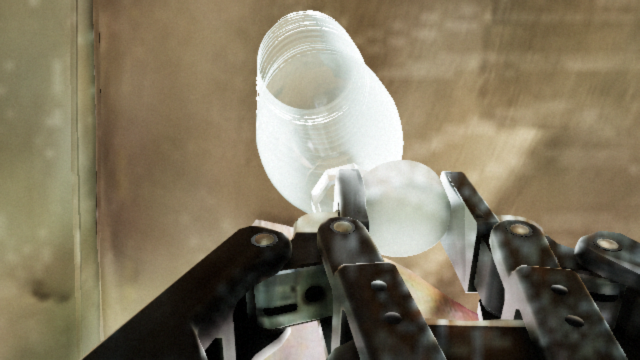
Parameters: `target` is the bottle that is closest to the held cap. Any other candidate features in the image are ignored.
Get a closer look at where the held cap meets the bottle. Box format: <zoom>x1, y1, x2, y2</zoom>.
<zoom>210, 70, 480, 340</zoom>
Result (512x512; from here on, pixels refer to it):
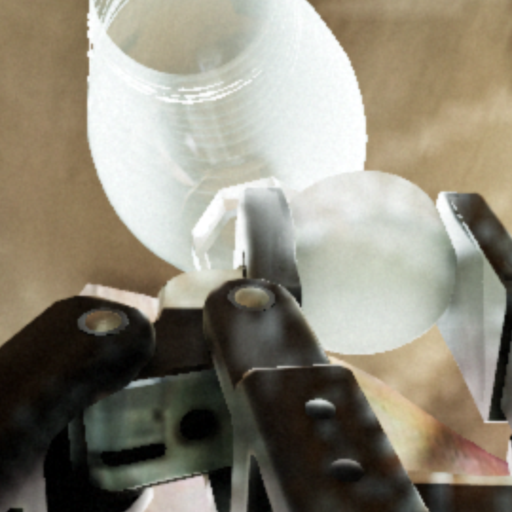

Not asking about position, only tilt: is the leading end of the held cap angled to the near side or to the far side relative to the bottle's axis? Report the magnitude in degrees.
3° to the near side

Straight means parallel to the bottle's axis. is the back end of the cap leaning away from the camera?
yes

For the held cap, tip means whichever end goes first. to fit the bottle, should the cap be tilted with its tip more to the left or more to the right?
left

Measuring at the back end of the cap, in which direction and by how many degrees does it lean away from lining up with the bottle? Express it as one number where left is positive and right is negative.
+5°
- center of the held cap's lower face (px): (356, 245)
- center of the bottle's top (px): (266, 260)
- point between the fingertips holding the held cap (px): (353, 242)
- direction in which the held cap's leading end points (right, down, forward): [-0.03, -0.53, 0.85]
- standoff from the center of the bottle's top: 6.1 mm
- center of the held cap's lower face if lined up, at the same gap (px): (271, 278)
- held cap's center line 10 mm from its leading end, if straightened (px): (369, 276)
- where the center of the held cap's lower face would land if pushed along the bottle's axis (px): (348, 228)
